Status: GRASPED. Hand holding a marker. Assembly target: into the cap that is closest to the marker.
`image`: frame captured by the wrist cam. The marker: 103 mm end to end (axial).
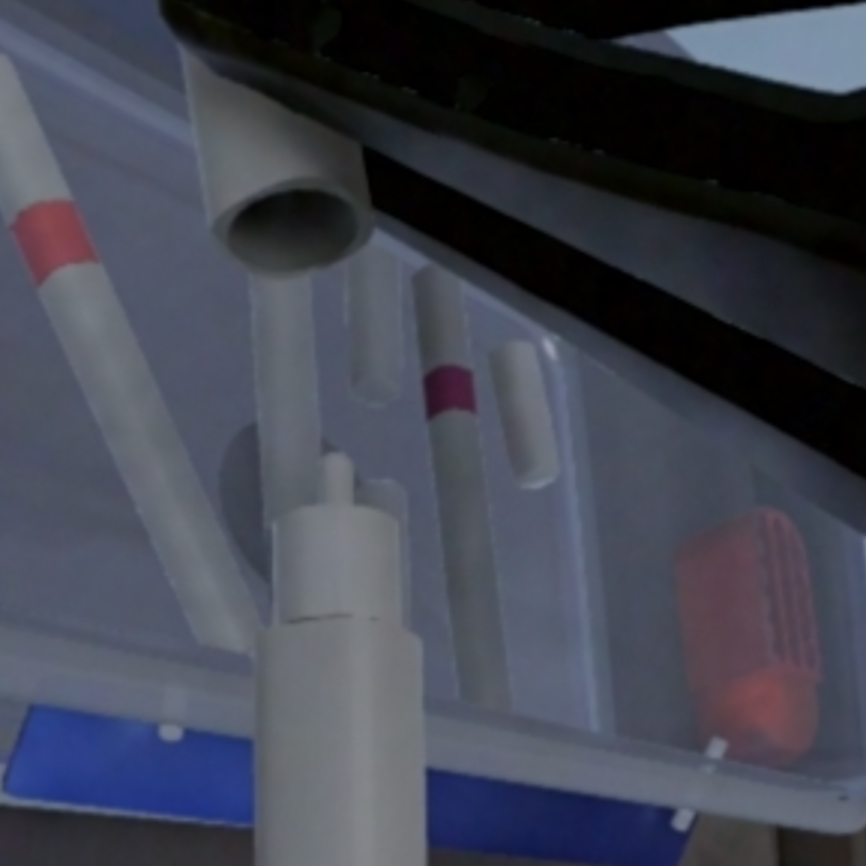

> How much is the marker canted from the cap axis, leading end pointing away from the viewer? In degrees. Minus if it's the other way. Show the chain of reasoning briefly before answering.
If it were straight, the marker would be seen about 67° from end-on
It's seen about 67° from end-on
Its back end leans 67 - 67 = 0°
Final answer: 0

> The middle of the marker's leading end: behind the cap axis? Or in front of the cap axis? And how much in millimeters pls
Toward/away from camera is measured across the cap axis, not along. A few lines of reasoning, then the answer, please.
Leading end at [334, 453], cap at [293, 232]
Gap along the axis ≈ 19.0 mm
Pushed straight in, it lands at [298, 236]
Its miss has a component of 5.0 px away from the viewer
Scale that way ≈ 7.22 px/mm
Offset = 5.0 / 7.22 = 0.7 mm
Final answer: 0.7 mm behind
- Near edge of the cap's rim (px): [286, 189]
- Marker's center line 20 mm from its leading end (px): [338, 691]
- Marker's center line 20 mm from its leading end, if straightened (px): [374, 688]
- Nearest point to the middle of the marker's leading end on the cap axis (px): [330, 450]
